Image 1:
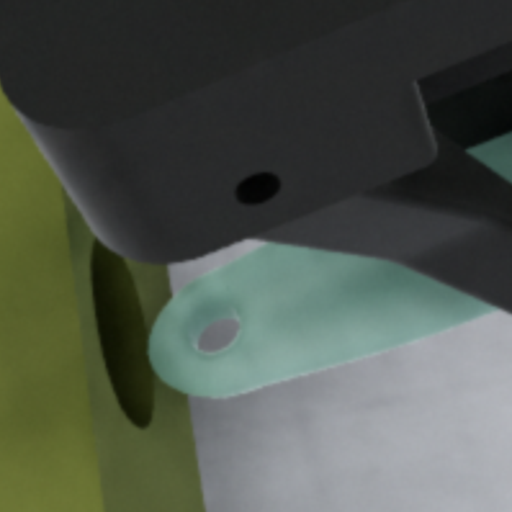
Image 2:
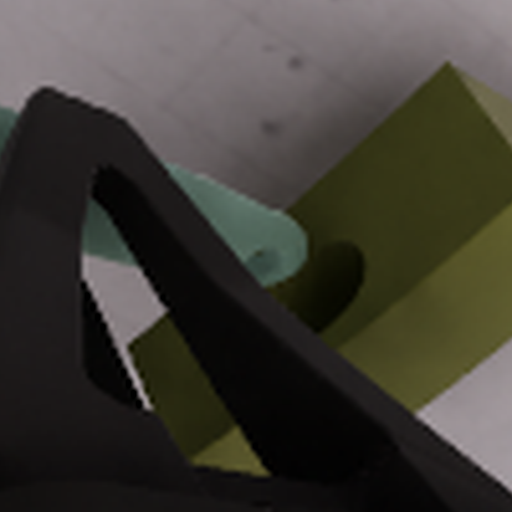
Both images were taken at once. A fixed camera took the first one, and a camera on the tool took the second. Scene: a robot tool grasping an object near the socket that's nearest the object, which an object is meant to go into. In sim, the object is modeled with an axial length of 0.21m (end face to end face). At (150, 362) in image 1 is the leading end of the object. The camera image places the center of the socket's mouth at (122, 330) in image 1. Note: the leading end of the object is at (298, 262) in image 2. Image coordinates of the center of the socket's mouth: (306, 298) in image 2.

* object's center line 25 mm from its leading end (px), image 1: (366, 275)
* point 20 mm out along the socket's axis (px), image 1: (292, 265)
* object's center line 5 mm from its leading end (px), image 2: (274, 255)
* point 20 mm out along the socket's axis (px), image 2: (224, 277)
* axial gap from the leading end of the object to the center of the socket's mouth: 0.1 mm
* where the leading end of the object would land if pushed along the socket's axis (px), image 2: (298, 263)
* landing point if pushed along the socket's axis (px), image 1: (149, 362)

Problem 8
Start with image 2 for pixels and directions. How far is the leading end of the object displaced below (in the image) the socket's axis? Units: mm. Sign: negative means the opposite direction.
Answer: -5.0

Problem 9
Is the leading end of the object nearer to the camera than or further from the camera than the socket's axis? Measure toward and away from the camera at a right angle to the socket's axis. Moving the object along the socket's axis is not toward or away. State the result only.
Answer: further

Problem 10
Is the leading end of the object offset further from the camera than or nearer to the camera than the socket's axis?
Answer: further

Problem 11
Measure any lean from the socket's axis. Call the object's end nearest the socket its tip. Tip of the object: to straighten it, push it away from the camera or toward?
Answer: Away

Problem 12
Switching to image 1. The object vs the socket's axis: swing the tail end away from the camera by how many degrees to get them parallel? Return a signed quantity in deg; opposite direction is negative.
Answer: -12
